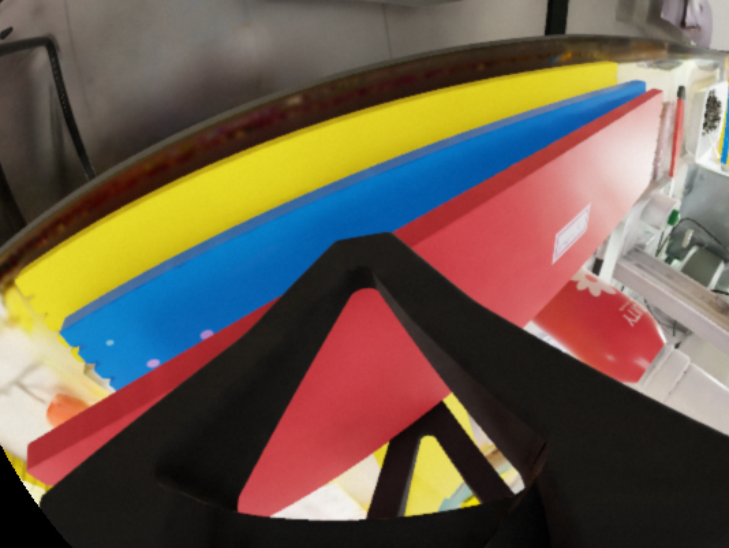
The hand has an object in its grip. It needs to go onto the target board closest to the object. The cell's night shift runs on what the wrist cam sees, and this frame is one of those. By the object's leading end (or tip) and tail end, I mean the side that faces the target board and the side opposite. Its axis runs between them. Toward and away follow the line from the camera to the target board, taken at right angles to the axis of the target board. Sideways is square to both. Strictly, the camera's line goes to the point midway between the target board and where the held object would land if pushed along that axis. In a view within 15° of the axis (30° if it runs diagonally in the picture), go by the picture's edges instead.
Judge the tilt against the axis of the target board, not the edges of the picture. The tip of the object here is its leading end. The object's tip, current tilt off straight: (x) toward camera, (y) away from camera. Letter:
x
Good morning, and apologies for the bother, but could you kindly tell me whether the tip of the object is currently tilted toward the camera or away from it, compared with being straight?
Toward
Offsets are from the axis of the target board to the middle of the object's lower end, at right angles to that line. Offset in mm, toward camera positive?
-3.1 mm
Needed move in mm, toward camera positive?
3.1 mm
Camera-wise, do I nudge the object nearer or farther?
nearer
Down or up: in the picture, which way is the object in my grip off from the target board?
up
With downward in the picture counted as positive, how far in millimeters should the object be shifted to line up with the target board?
+3.4 mm
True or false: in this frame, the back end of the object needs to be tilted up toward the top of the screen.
False
